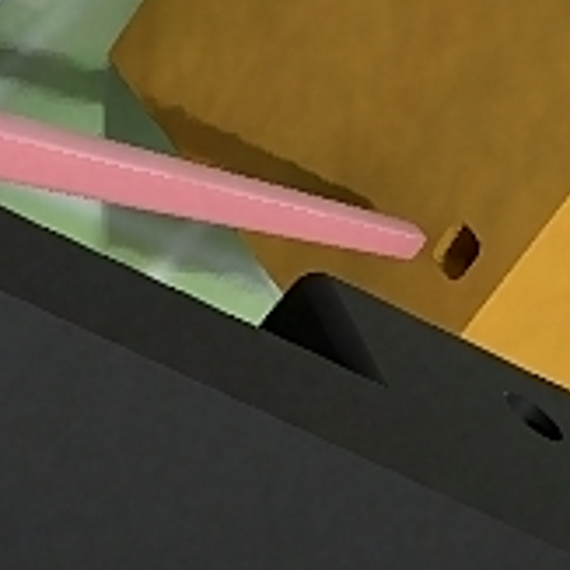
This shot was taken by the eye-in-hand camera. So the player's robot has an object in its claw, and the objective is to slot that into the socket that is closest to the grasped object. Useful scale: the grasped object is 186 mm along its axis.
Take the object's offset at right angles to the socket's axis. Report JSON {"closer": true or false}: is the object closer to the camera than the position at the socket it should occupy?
{"closer": false}

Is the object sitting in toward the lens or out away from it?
out

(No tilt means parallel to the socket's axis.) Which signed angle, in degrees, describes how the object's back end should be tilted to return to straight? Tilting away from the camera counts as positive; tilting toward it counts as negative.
+7.6°
